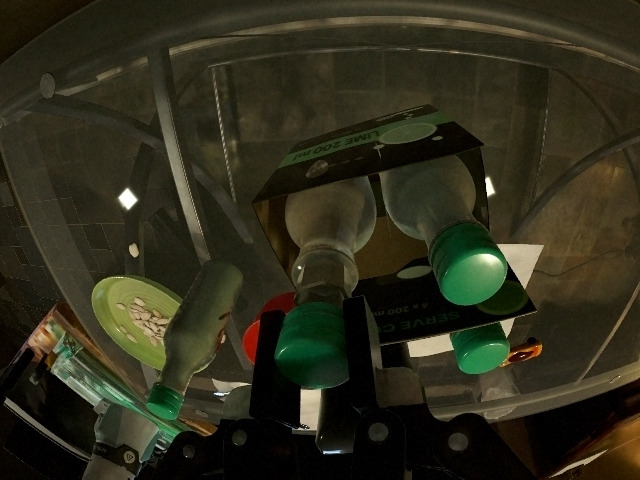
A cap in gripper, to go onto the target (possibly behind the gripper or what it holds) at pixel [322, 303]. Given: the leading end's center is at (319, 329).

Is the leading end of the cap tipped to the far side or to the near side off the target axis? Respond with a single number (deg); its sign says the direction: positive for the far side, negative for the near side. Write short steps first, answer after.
Leading end at (319, 329)
10 mm back along its center line: (316, 351)
If it were straight, that would be at (317, 352)
The difference has a component of 1.2 px to the near side
At about 1.87 px/mm, that's 1.2 / 1.87 = 0.6 mm
Its back end leans asin(0.6 / 10) = 3° that way, so its leading end points to the far side
=> 3
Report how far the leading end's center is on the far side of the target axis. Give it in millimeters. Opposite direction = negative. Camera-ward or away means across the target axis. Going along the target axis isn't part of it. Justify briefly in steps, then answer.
Leading end at (319, 329), target at (322, 303)
Gap along the axis ≈ 8.5 mm
Pushed straight on, it lands at (321, 312)
Its miss has a component of 9.3 px to the far side
Scale that way ≈ 1.99 px/mm
Offset = 9.3 / 1.99 = 4.7 mm
=> 4.7
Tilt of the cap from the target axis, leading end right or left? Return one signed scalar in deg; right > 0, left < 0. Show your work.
Leading end at (319, 329)
10 mm back along its center line: (316, 351)
If it were straight, that would be at (317, 352)
The difference has a component of 0.8 px left
At about 3.16 px/mm, that's 0.8 / 3.16 = 0.3 mm
Its back end leans asin(0.3 / 10) = 2° that way, so its leading end points right
=> 2
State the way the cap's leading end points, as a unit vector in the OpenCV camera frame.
[0.09, -0.47, 0.88]
